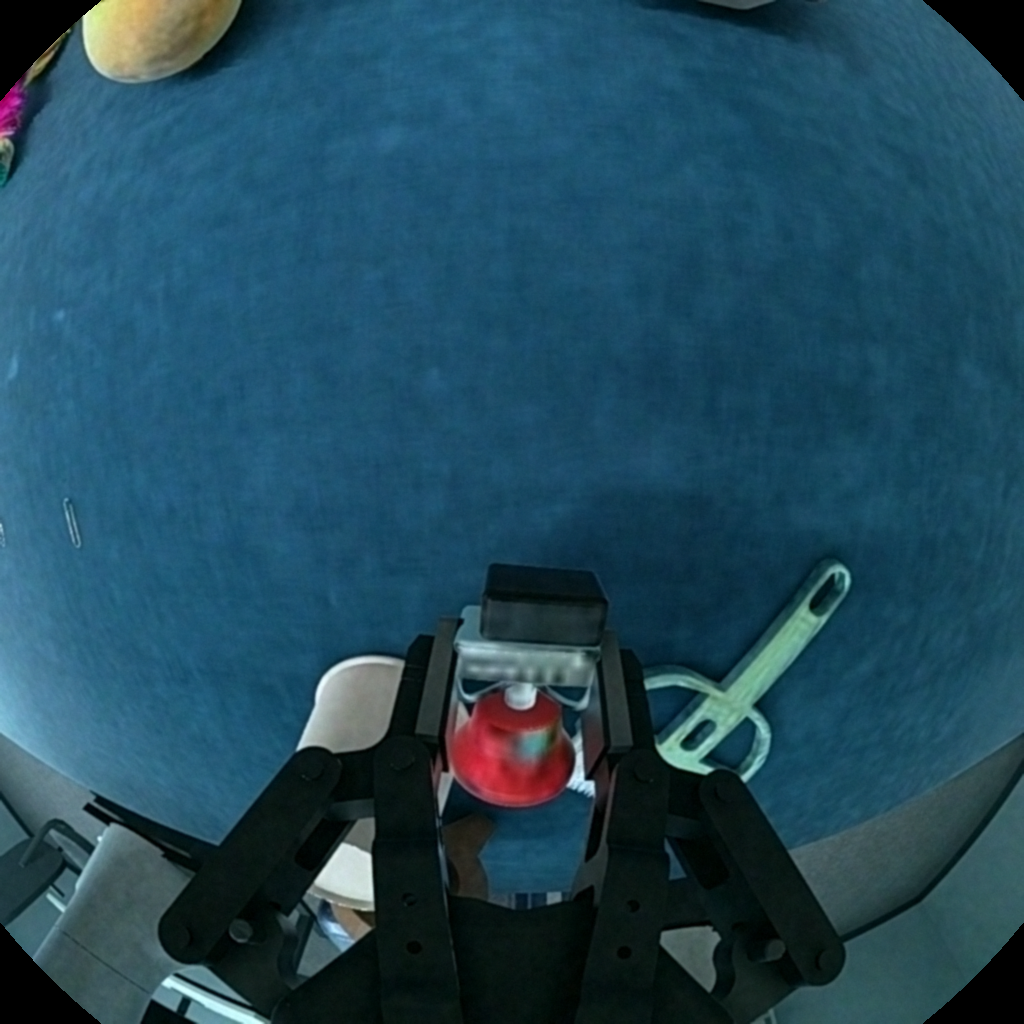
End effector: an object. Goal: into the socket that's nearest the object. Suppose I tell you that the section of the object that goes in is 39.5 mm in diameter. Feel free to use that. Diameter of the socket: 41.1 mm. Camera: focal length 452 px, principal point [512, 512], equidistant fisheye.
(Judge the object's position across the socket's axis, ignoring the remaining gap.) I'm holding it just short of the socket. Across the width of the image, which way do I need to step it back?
To the left.

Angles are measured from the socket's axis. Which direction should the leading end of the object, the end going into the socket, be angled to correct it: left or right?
left

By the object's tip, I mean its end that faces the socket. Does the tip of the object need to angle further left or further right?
Further left
